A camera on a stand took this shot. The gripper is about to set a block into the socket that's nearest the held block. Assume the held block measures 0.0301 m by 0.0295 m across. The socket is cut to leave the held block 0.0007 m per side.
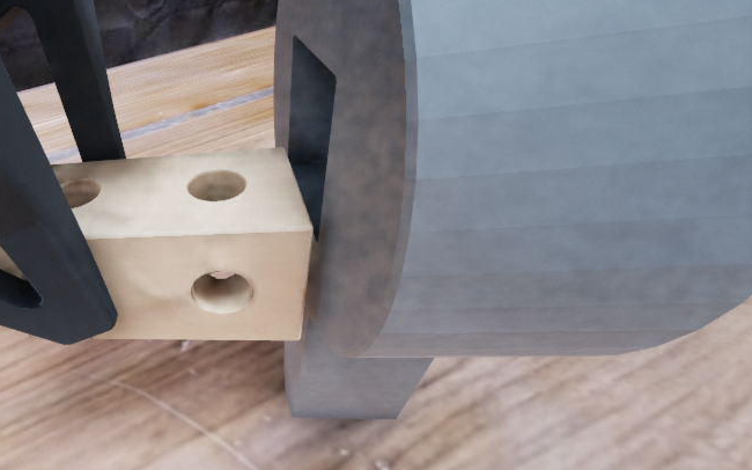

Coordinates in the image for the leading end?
(292, 239)
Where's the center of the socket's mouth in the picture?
(304, 133)
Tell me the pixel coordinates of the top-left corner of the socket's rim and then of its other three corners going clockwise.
(293, 33), (336, 77), (317, 244), (287, 164)
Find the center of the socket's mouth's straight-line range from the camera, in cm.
8.0 cm
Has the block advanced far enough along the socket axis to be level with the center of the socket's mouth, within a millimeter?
no
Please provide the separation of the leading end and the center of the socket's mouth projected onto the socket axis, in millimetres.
3
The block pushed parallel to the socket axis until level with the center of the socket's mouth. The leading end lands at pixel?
(307, 238)
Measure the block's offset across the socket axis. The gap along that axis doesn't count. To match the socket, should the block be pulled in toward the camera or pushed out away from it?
Pulled in
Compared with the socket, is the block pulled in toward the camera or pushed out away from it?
Pushed out
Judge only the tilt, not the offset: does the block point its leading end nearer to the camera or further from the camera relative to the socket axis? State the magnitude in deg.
0°
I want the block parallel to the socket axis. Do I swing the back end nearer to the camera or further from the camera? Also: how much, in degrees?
0°
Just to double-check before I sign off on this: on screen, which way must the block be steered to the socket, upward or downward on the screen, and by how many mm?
Upward, 22 mm
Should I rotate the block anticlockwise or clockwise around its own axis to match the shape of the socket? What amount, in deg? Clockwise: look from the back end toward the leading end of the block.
1° clockwise
